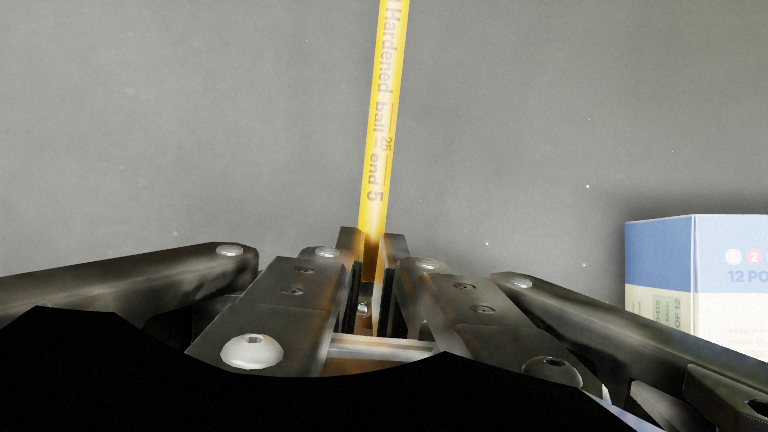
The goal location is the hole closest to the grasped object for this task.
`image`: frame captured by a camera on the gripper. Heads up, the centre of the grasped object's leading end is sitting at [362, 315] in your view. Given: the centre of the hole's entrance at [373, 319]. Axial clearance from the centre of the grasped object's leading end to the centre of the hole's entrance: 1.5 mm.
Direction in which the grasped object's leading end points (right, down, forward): [-0.10, 0.98, 0.16]
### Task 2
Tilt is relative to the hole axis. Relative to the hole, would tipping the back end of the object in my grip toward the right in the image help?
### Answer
No
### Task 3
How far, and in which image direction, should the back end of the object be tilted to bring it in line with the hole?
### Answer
10° to the left
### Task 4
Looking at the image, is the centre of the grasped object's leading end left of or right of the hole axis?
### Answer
Left
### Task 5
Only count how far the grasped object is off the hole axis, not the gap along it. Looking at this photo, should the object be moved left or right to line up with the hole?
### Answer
It should be moved right.
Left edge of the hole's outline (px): [357, 321]
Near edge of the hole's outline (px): [374, 329]
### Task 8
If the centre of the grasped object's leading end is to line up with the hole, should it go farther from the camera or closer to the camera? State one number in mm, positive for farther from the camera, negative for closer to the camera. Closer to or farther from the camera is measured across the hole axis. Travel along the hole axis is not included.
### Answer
-0.6
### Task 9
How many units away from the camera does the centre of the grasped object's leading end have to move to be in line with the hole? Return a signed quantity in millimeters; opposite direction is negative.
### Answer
-0.6
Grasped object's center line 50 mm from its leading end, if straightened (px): [346, 148]
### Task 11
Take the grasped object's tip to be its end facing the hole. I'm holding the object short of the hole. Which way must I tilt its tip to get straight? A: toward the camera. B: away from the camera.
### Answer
B
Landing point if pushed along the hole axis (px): [362, 319]
